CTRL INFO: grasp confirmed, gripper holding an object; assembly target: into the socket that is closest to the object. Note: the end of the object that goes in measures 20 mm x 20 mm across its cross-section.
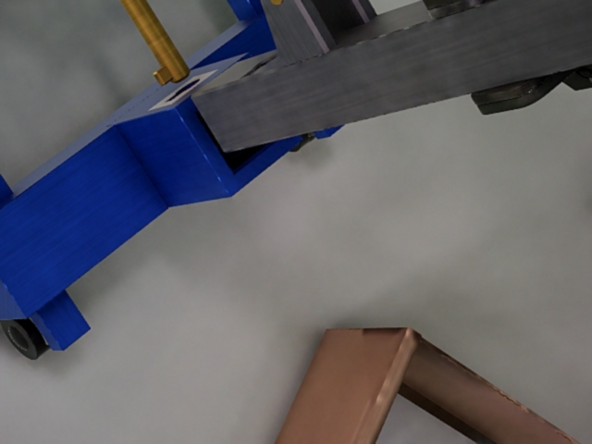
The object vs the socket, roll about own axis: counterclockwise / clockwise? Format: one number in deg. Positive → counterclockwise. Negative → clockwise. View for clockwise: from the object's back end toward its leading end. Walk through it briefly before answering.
Across its leading end, its midline runs from (212, 78) to (247, 136)
Matched to the socket, that would run from (212, 79) to (248, 136)
So it's rolled about 1° clockwise
Answer: -1

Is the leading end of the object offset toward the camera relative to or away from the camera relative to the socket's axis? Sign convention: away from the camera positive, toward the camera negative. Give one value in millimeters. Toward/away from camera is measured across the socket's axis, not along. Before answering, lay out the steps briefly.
Leading end at (230, 107), socket at (240, 124)
Gap along the axis ≈ 11.1 mm
Pushed straight in, it lands at (212, 112)
Its miss has a component of 24.5 px toward the camera
Scale that way ≈ 2.88 px/mm
Offset = 24.5 / 2.88 = 8.5 mm
Answer: -8.5

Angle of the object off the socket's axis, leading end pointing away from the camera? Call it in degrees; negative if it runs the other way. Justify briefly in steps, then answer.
If it were straight, the object would be seen about 30° from end-on
It's seen about 31° from end-on
Its back end leans 31 - 30 = 1° away from the camera, so its leading end points toward the camera
Answer: -1

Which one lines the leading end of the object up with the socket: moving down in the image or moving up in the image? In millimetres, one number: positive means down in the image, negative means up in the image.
5.4
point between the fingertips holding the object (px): (472, 52)
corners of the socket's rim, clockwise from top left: (196, 113), (246, 75), (282, 134), (233, 172)
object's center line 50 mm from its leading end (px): (322, 81)
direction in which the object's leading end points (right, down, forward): [-0.53, 0.09, 0.85]
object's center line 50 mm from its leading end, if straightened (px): (321, 84)
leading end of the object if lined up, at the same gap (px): (258, 119)
